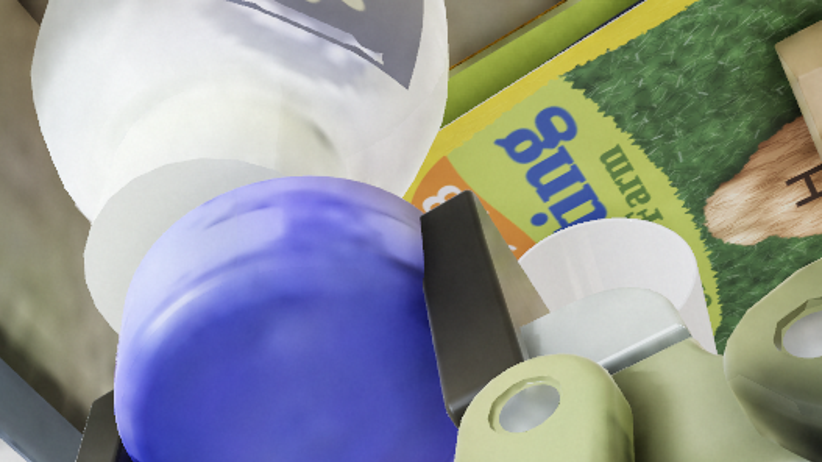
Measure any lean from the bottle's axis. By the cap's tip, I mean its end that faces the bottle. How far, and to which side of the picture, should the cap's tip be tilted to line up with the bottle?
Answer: 5° to the right

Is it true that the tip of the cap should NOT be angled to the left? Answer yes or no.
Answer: yes

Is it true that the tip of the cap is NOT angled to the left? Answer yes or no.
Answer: no

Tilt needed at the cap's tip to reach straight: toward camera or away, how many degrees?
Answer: Toward, 3°

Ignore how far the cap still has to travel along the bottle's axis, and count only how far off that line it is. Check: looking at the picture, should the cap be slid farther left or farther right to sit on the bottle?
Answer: Farther left

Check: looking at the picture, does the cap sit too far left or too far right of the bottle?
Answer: Too far right

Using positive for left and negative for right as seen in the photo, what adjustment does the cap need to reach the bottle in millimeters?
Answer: +9.8 mm

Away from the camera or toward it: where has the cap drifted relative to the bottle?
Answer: Toward it
